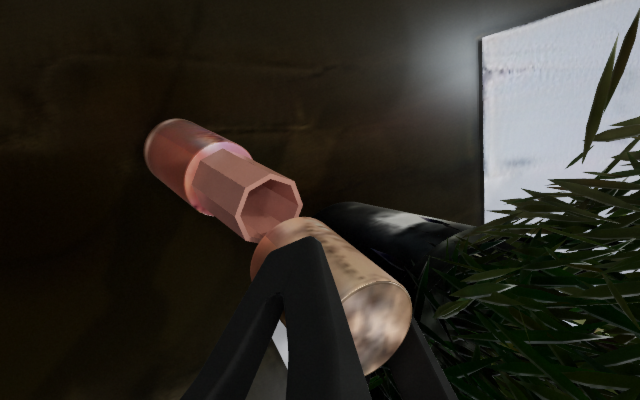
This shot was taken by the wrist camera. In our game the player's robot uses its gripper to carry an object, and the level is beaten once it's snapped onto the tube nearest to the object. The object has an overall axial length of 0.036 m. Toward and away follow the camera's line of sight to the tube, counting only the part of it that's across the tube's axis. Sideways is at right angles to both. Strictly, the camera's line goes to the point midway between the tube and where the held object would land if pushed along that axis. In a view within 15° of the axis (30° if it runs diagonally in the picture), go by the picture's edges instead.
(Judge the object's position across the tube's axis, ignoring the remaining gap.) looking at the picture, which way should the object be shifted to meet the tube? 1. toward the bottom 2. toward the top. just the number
2
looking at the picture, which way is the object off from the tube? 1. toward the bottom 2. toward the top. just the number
1
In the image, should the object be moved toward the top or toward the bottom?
Top
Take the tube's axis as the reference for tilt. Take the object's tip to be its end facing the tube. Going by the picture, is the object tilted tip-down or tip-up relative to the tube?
tip-up
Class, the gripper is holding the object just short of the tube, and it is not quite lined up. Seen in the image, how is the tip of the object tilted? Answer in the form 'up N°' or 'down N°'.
up 5°
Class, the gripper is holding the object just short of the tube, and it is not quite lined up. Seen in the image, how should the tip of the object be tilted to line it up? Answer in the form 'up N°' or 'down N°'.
down 5°
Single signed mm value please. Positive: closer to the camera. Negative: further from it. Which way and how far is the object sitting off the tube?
-10.9
